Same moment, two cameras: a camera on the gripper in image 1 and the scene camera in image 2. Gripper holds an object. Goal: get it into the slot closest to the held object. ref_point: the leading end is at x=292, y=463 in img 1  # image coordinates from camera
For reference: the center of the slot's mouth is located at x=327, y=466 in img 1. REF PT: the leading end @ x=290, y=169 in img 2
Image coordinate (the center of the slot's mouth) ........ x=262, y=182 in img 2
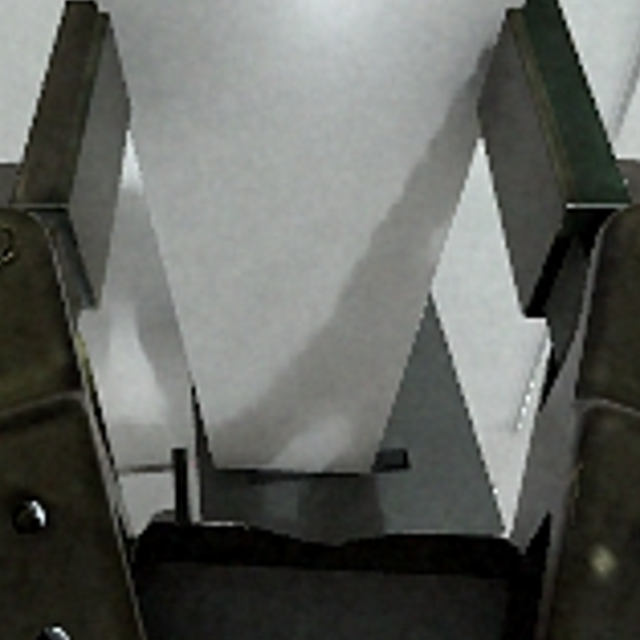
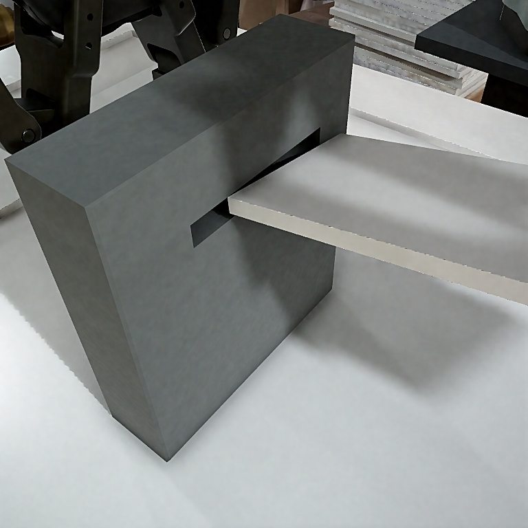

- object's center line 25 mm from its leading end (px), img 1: x=292, y=443
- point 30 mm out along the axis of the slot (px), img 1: x=328, y=425
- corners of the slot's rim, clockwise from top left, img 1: x=244, y=464, x=405, y=448, x=411, y=469, x=247, y=485
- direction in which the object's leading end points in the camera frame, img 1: [0.10, 0.55, 0.83]
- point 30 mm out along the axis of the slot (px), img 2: x=353, y=224
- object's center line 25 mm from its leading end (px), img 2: x=364, y=186
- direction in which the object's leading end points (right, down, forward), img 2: [-0.77, -0.28, 0.58]
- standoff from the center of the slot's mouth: 1.0 mm
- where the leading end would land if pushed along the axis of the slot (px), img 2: x=287, y=168
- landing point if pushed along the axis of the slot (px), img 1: x=292, y=465
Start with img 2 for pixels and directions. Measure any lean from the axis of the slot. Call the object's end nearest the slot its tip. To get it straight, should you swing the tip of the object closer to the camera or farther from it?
closer
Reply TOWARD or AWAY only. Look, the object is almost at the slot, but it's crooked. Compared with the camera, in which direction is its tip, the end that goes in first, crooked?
AWAY
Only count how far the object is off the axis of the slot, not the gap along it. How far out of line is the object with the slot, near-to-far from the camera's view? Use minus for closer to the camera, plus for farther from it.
+10.1 mm
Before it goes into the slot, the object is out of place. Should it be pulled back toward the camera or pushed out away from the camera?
Pulled back
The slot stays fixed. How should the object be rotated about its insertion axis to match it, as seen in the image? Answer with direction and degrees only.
counterclockwise 8 degrees
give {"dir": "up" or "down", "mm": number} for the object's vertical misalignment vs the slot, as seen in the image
{"dir": "up", "mm": 6.7}
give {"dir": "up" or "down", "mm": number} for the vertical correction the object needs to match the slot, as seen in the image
{"dir": "down", "mm": 6.7}
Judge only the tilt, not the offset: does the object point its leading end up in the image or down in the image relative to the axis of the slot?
down
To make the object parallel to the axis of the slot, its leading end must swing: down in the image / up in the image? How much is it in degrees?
8° up
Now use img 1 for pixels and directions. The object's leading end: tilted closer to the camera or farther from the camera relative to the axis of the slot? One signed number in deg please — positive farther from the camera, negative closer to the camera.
11
